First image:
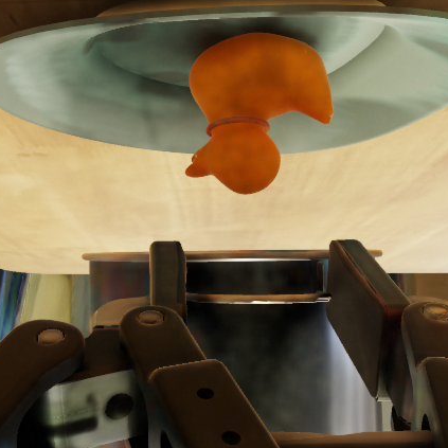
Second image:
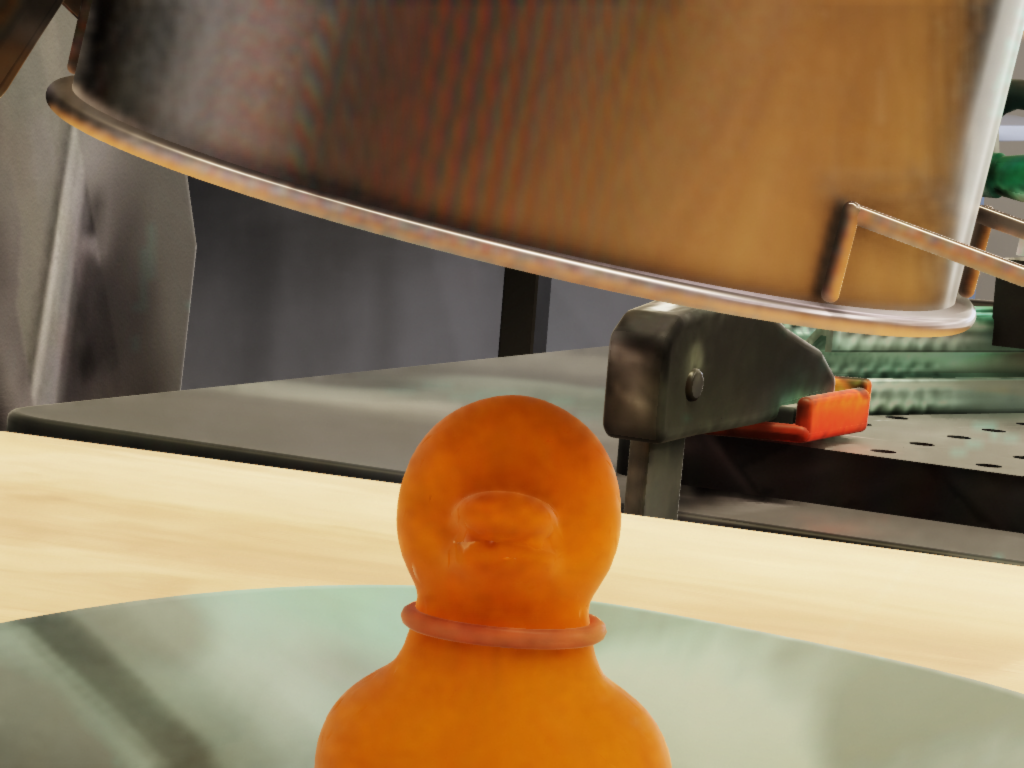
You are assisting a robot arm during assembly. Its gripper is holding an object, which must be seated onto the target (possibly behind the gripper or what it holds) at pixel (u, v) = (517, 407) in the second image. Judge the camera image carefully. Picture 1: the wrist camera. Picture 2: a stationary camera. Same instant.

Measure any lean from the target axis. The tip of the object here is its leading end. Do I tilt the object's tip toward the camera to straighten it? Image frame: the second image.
Yes.

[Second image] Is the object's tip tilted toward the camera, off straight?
No.

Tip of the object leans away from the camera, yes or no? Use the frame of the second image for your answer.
Yes

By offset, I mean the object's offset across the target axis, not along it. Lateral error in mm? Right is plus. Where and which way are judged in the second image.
-2 mm

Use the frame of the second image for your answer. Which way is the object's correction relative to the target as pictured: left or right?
Right

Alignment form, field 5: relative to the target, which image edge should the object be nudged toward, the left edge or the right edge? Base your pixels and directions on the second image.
Right edge

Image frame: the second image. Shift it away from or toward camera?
Away

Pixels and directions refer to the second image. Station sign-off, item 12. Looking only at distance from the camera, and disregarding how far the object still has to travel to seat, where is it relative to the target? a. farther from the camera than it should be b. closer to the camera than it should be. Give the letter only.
b

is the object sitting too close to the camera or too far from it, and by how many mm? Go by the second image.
too close to the camera, 7 mm

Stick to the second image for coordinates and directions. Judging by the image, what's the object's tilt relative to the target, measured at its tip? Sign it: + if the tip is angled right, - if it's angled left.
-9°
